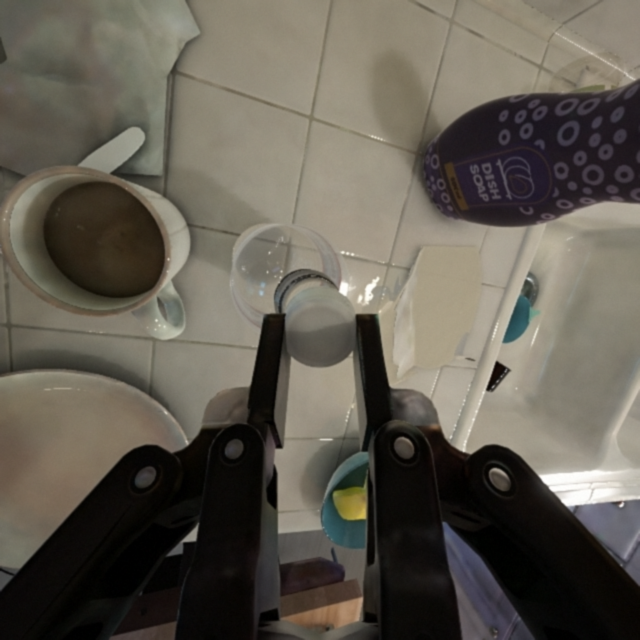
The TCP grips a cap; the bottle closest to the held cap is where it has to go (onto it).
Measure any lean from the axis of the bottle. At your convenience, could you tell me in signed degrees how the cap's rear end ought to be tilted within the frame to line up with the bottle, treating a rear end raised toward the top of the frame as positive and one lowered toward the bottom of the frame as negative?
+5°

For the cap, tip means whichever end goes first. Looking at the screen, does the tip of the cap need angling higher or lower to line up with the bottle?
Lower

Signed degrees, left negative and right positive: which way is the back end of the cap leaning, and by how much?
-15°

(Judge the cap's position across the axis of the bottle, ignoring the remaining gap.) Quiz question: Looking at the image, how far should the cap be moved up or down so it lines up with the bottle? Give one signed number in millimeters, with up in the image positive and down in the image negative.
+1.8 mm

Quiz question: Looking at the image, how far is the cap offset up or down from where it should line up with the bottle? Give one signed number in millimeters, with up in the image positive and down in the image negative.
-1.8 mm
